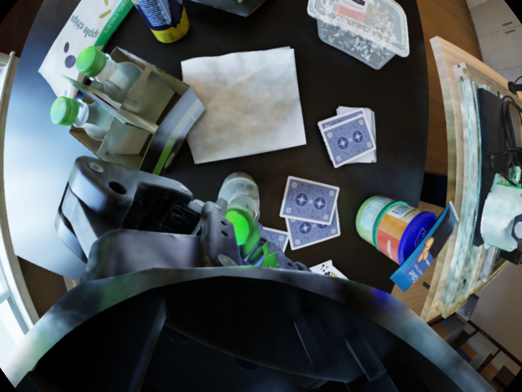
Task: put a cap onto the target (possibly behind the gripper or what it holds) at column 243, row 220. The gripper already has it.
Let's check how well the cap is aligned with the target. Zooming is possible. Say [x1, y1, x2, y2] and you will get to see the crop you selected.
[180, 170, 280, 270]
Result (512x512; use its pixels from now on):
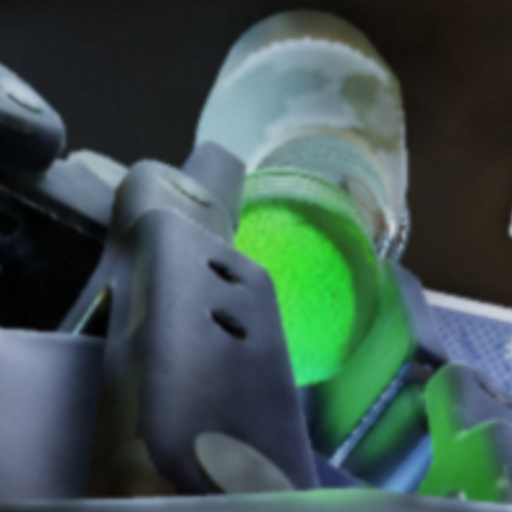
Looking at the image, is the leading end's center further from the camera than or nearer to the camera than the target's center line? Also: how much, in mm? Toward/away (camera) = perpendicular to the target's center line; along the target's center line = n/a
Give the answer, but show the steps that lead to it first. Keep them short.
Leading end at (281, 257), target at (323, 260)
Gap along the axis ≈ 5.7 mm
Pushed straight on, it lands at (281, 246)
Its miss has a component of 17.1 px nearer to the camera
Scale that way ≈ 6.65 px/mm
Offset = 17.1 / 6.65 = 2.6 mm
Final answer: Nearer, 2.6 mm
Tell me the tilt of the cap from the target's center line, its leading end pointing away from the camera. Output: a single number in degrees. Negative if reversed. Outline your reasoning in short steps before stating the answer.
If it were straight, the cap would be seen about 17° from end-on
It's seen about 17° from end-on
Its back end leans 17 - 17 = 0°
Final answer: 0
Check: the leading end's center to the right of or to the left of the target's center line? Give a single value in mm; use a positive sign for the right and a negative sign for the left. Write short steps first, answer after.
Leading end at (281, 257), target at (323, 260)
Gap along the axis ≈ 5.7 mm
Pushed straight on, it lands at (281, 246)
Its miss has a component of 41.2 px to the left
Scale that way ≈ 6.95 px/mm
Offset = 41.2 / 6.95 = 5.9 mm
Final answer: -5.9
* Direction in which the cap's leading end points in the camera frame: [-0.13, -0.17, 0.98]
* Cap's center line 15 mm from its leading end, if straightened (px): (281, 292)
